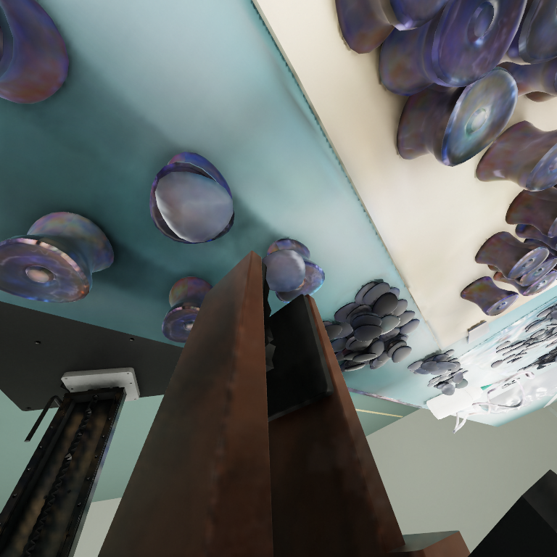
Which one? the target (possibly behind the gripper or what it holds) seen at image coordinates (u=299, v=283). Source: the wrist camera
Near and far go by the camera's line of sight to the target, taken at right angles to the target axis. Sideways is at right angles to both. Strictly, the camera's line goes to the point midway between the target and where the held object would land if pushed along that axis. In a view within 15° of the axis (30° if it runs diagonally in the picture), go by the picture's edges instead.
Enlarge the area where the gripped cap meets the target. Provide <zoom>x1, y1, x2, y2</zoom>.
<zoom>150, 200, 350, 400</zoom>
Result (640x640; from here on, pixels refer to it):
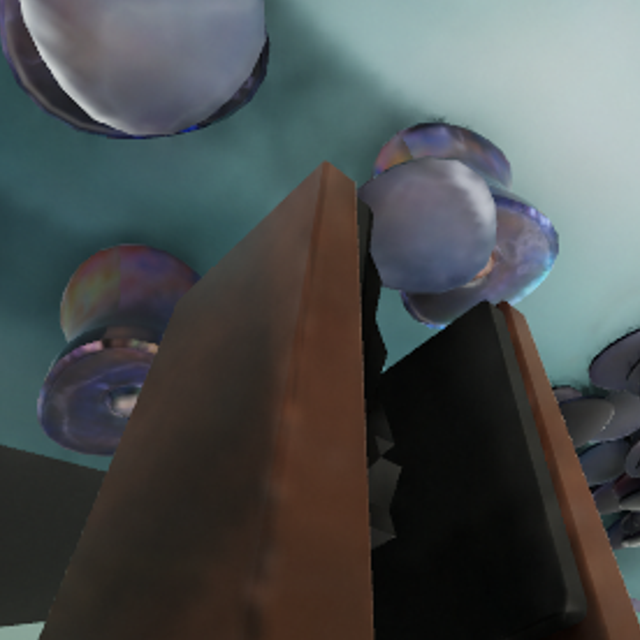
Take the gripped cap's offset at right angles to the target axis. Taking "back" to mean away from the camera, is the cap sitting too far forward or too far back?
too far forward
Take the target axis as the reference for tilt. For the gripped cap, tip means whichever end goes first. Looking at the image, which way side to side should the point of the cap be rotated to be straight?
Left
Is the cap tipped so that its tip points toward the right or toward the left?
Its tip points toward the right.
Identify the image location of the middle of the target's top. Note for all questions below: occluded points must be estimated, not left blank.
(476, 267)
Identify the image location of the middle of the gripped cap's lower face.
(417, 228)
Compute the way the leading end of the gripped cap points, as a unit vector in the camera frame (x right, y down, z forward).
[-0.08, -0.64, 0.77]
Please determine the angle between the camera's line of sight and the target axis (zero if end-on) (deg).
44.2
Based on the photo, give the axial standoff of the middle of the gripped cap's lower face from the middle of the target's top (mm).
2.5
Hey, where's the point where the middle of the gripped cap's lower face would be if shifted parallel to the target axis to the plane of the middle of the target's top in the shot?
(412, 216)
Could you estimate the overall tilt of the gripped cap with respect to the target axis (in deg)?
9.2
